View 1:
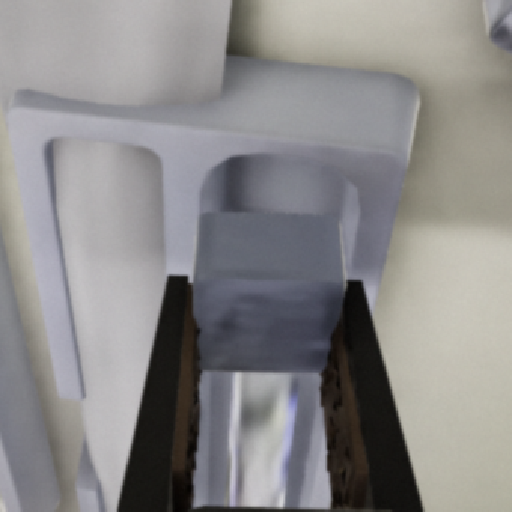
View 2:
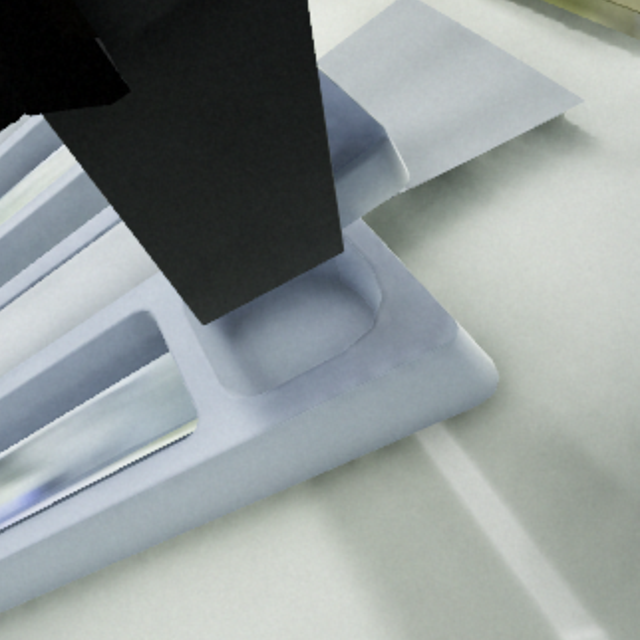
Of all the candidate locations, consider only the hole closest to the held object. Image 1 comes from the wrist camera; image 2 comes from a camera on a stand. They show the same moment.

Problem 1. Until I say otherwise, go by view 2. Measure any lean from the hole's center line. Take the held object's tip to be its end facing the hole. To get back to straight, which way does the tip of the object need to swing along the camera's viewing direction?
Toward the camera

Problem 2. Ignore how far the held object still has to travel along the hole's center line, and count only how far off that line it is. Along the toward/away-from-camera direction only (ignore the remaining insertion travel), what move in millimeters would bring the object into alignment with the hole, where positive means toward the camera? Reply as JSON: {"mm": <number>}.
{"mm": 0.7}

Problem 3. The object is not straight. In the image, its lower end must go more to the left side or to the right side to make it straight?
left

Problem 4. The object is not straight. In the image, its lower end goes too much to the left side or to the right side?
right

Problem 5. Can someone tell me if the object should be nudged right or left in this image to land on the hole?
It should be nudged left.

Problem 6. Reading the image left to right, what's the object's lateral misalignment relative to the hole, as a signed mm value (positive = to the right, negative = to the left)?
+16.8 mm
